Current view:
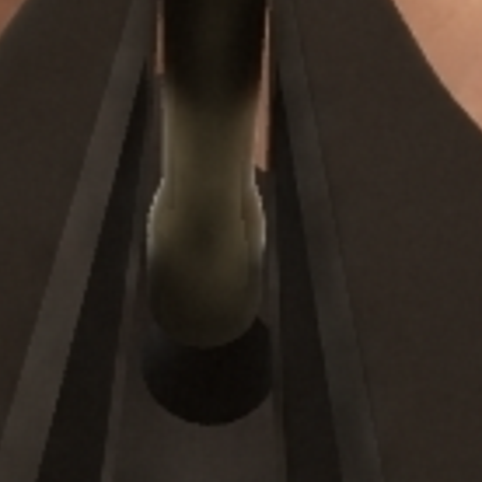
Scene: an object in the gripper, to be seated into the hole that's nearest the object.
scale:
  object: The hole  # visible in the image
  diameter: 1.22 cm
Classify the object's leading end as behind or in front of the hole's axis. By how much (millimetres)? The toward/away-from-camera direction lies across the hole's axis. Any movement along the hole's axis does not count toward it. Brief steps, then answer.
Leading end at [203, 305], hole at [209, 358]
Gap along the axis ≈ 5.0 mm
Pushed straight in, it lands at [200, 341]
Its miss has a component of 16.7 px away from the viewer
Scale that way ≈ 10.28 px/mm
Offset = 16.7 / 10.28 = 1.6 mm
Final answer: 1.6 mm behind
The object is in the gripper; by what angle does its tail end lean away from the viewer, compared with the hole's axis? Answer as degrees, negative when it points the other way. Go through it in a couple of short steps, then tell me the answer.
If it were straight, the object would be seen about 36° from end-on
It's seen about 43° from end-on
Its tail end leans 43 - 36 = 7° away from the viewer, so its leading end points toward the viewer
Final answer: +7
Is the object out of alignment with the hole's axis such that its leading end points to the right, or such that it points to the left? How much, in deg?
2 deg right
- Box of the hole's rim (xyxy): [140, 297, 278, 425]
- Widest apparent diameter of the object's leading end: 113 px
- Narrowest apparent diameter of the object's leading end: 91 px
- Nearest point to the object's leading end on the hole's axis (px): [212, 322]
